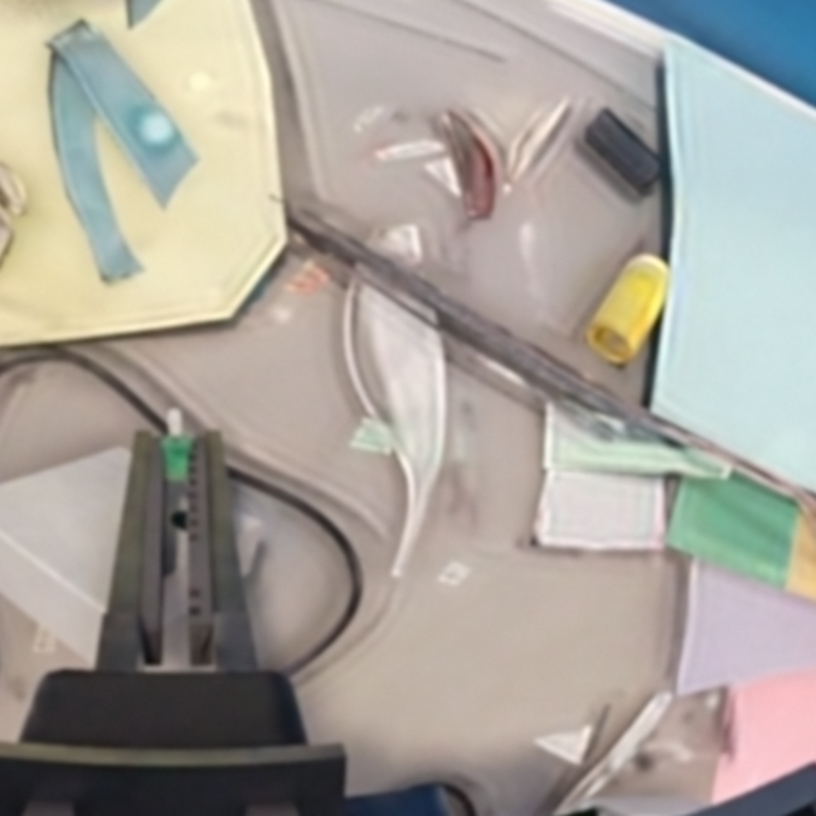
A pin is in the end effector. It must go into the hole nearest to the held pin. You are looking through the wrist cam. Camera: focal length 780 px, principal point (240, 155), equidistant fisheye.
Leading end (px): (179, 472)
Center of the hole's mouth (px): (193, 522)
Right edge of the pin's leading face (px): (195, 473)
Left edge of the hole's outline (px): (174, 518)
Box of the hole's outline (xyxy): [174, 512, 211, 532]
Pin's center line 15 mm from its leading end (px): (174, 417)
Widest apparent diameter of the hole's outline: 38 px
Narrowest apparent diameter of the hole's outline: 19 px
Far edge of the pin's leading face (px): (180, 463)
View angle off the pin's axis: 51°

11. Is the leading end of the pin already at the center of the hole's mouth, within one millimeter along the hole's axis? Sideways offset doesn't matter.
No
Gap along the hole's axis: 10.9 mm

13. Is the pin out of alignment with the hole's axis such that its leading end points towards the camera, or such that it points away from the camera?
Away

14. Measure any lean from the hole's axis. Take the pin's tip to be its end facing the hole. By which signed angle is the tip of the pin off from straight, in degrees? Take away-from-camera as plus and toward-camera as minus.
+12°

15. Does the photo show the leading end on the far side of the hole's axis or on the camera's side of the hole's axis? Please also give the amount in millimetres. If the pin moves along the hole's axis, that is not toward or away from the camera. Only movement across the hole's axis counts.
Far side, 1.6 mm

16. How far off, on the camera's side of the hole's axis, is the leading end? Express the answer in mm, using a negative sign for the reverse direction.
-1.6
